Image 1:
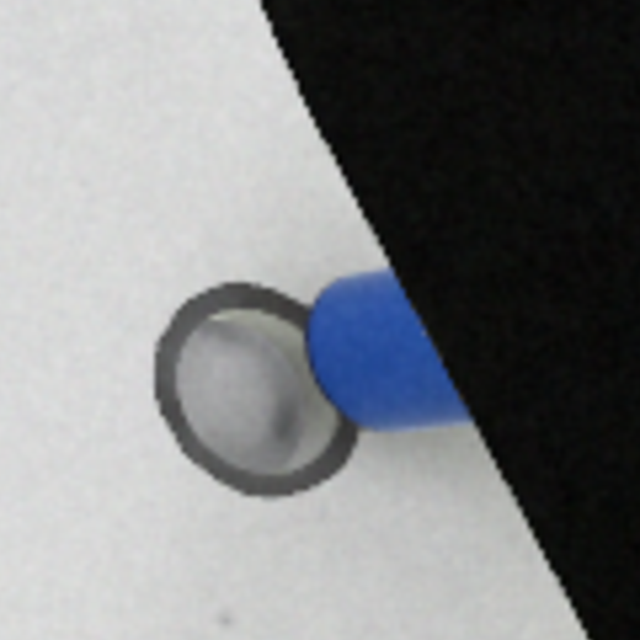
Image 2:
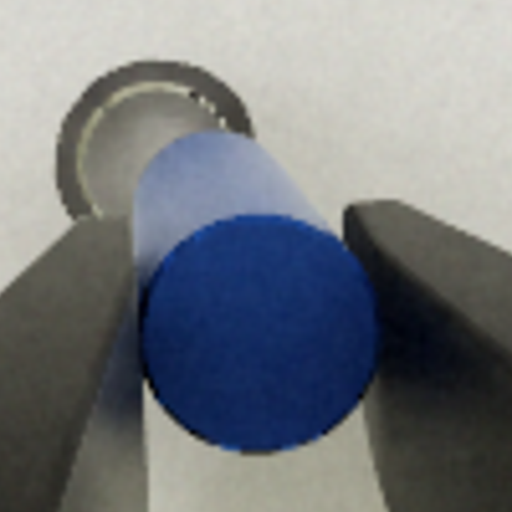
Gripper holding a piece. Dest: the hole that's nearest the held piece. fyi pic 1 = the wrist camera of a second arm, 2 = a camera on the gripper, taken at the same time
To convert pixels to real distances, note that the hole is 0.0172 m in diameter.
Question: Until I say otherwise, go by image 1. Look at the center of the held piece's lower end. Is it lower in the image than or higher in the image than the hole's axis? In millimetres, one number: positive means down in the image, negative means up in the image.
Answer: -0.5
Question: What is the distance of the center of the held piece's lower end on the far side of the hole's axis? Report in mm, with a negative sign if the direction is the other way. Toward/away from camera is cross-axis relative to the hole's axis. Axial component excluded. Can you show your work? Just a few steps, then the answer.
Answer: Leading end at (371, 353), hole at (259, 390)
Gap along the axis ≈ 9.1 mm
Pushed straight in, it lands at (329, 365)
Its miss has a component of 75.4 px away from the camera
Scale that way ≈ 9.09 px/mm
Offset = 75.4 / 9.09 = 8.3 mm
So: 8.3
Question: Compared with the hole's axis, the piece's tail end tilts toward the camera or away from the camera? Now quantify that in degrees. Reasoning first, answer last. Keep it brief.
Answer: If it were straight, the piece would be seen about 28° from end-on
It's seen about 39° from end-on
Its tail end leans 39 - 28 = 11° away from the camera, so its leading end points toward the camera
So: away, 11°
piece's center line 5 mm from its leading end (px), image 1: (405, 348)
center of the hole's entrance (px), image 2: (155, 160)
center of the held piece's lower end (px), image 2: (213, 209)
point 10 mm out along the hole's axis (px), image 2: (149, 155)
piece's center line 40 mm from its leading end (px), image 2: (247, 303)
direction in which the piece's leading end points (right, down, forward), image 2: [0.02, -0.09, 1.00]
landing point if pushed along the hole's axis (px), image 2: (214, 211)
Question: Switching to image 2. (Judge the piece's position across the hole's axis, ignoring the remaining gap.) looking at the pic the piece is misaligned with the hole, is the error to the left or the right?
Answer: to the right
